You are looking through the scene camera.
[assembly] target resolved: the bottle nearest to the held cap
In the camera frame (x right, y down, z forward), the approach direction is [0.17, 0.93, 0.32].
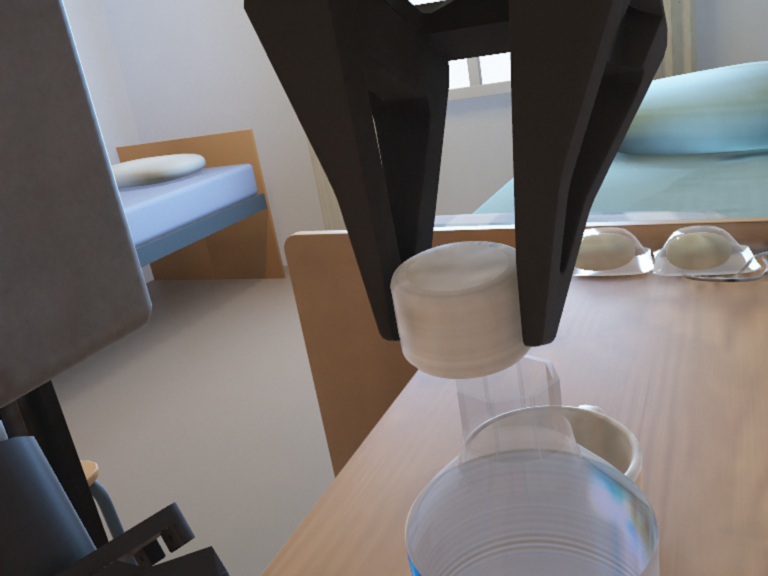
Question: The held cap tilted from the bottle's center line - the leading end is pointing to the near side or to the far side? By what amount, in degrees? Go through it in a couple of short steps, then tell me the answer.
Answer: Leading end at [469, 345]
10 mm back along its center line: [463, 305]
If it were straight, that would be at [463, 303]
The difference has a component of 2.1 px to the near side
At about 1.68 px/mm, that's 2.1 / 1.68 = 1.2 mm
Its rear end leans asin(1.2 / 10) = 7° that way, so its leading end points to the far side
So: 7° to the far side
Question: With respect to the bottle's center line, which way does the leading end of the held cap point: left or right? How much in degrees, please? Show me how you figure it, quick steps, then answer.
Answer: Leading end at [469, 345]
10 mm back along its center line: [463, 305]
If it were straight, that would be at [463, 303]
The difference has a component of 0.7 px left
At about 4.71 px/mm, that's 0.7 / 4.71 = 0.1 mm
Its rear end leans asin(0.1 / 10) = 1° that way, so its leading end points right
So: 1° right
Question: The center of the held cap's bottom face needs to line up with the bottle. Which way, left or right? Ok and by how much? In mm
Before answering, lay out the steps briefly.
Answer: Leading end at [469, 345], bottle at [505, 376]
Gap along the axis ≈ 9.6 mm
Pushed straight on, it lands at [475, 384]
Its miss has a component of 30.9 px left
Scale that way ≈ 4.5 px/mm
Offset = 30.9 / 4.5 = 6.9 mm
So: 6.9 mm right
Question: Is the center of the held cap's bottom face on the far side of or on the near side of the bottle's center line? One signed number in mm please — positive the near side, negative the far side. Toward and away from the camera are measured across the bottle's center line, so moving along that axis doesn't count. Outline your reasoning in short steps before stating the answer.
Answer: Leading end at [469, 345], bottle at [505, 376]
Gap along the axis ≈ 9.6 mm
Pushed straight on, it lands at [475, 384]
Its miss has a component of 5.0 px to the near side
Scale that way ≈ 2.07 px/mm
Offset = 5.0 / 2.07 = 2.4 mm
So: +2.4
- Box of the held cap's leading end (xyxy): [408, 314, 532, 381]
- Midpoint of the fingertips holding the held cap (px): [466, 343]
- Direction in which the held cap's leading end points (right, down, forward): [0.19, 0.88, 0.43]
